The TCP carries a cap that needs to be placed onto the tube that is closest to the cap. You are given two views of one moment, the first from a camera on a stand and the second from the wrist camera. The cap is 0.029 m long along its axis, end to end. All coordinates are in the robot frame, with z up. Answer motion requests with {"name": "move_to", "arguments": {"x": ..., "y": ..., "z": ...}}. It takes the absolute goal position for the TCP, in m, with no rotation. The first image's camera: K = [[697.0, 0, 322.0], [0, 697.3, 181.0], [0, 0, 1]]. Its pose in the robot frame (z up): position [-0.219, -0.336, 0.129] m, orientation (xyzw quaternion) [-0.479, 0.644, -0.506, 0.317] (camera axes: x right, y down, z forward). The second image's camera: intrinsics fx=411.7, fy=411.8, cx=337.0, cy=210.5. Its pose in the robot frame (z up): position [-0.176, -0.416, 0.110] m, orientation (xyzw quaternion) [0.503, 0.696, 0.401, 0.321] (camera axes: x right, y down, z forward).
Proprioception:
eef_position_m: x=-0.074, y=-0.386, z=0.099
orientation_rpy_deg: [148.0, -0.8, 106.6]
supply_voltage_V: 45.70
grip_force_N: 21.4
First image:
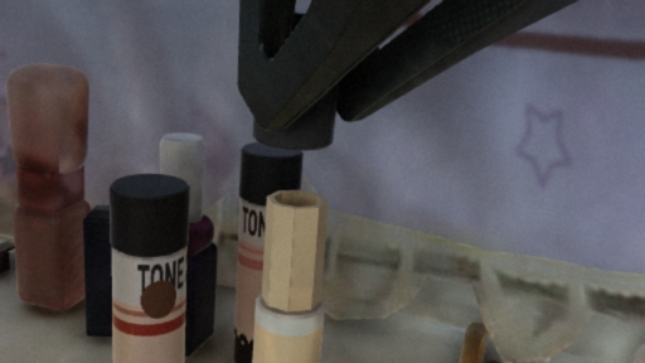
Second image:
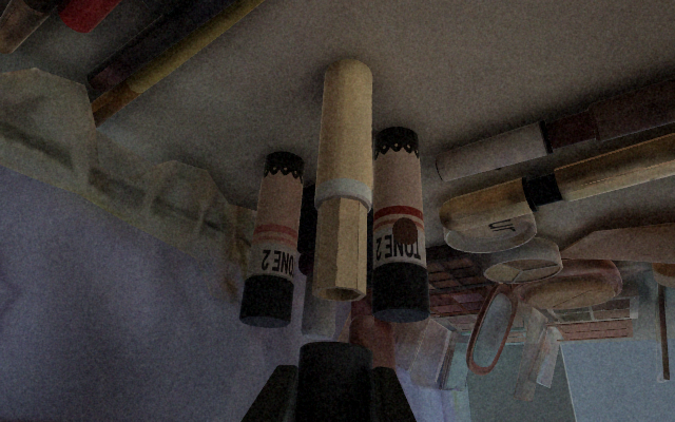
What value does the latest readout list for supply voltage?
45.70 V
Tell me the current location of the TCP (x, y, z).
x=-0.074, y=-0.386, z=0.099
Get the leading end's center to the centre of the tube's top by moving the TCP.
{"name": "move_to", "arguments": {"x": -0.078, "y": -0.387, "z": 0.086}}
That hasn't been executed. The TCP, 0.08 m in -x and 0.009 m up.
{"name": "move_to", "arguments": {"x": -0.154, "y": -0.386, "z": 0.108}}
